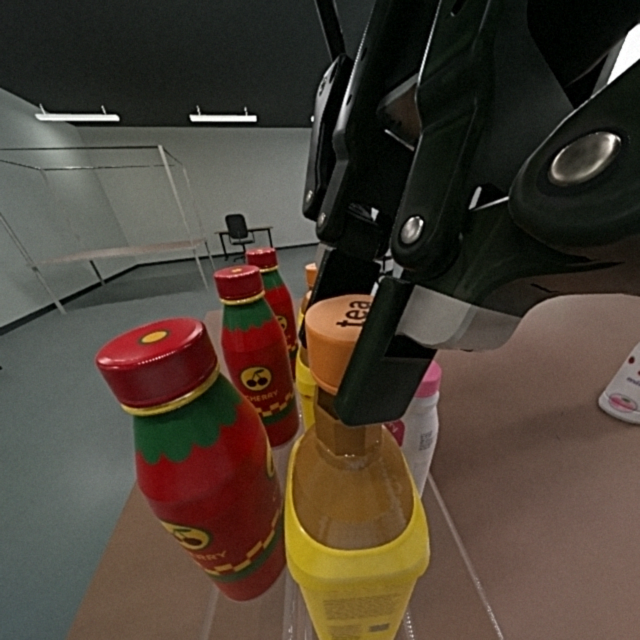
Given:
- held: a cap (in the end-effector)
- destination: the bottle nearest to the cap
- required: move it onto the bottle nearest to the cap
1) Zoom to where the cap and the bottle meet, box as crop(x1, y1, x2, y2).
crop(260, 300, 440, 480)
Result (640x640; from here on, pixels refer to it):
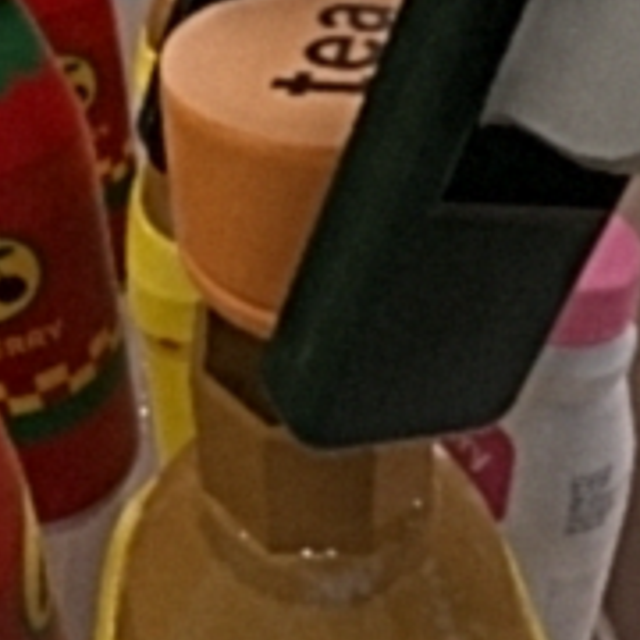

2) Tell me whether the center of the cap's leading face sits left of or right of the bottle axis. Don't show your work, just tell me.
Right

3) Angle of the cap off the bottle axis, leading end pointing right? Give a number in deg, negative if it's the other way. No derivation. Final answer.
0

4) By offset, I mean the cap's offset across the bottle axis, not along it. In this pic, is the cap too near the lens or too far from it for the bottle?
Too far

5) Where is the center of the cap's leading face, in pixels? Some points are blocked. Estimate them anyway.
(335, 233)

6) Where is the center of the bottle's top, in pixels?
(309, 335)

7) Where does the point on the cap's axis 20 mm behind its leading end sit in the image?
(333, 53)

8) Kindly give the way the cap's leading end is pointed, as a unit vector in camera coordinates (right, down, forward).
[0.08, 0.88, 0.47]

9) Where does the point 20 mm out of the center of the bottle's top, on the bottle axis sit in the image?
(305, 172)

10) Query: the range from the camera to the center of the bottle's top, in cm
8.4 cm

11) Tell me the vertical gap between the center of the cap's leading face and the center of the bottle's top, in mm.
10.3 mm

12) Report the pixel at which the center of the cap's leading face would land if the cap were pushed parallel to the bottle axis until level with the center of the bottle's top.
(335, 311)

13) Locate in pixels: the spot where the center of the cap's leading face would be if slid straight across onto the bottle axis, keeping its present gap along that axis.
(307, 256)
